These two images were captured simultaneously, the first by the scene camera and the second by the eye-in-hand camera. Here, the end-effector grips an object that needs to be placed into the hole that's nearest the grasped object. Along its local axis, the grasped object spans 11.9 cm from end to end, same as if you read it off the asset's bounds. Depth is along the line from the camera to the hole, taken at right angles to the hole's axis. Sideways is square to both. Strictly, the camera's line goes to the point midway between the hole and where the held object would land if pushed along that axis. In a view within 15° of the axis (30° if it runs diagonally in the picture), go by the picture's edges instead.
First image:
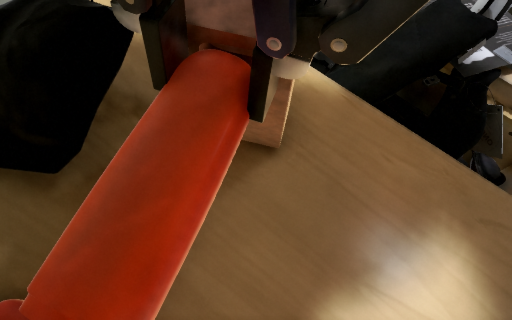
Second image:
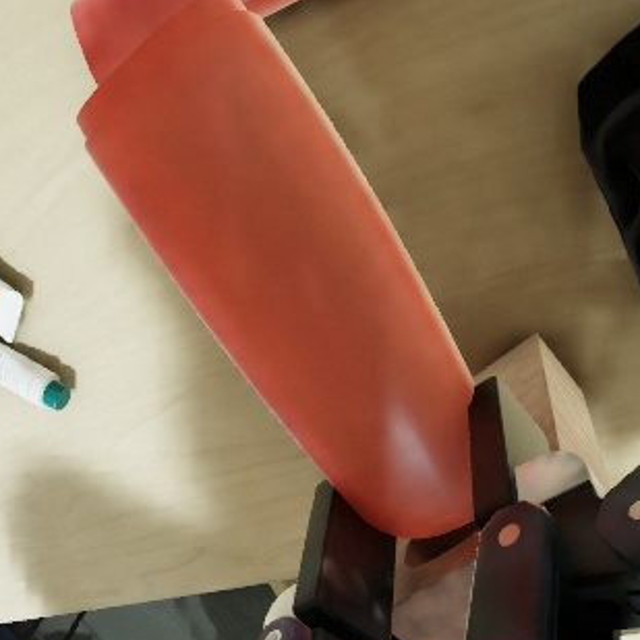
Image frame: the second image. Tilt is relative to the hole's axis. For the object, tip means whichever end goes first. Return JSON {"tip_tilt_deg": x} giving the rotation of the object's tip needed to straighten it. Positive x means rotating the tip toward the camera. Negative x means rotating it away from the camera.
{"tip_tilt_deg": 2}
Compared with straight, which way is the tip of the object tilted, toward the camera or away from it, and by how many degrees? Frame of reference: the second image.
Away from the camera, 2°
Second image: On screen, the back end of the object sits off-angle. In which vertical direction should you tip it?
Down
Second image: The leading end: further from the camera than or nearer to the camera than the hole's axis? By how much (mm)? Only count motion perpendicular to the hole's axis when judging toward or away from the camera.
4 mm nearer
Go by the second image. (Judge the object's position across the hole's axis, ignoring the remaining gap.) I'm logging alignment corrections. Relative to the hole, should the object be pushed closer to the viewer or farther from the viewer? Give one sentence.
It should be pushed farther from the viewer.
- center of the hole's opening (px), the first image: (237, 60)
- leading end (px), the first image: (232, 59)
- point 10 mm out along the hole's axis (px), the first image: (231, 78)
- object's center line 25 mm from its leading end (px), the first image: (205, 105)
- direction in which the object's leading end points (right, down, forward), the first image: [0.42, -0.85, 0.30]
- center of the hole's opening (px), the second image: (459, 520)
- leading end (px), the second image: (456, 520)
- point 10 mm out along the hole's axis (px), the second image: (431, 492)
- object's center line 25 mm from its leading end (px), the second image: (398, 431)
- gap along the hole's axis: 2 mm
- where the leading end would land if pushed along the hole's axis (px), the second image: (463, 527)
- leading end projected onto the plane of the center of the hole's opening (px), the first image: (233, 54)
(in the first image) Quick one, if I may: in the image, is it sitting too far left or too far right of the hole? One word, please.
left
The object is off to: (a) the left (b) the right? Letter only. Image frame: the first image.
a
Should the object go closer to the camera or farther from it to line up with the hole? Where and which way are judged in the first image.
Farther
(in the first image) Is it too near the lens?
Yes
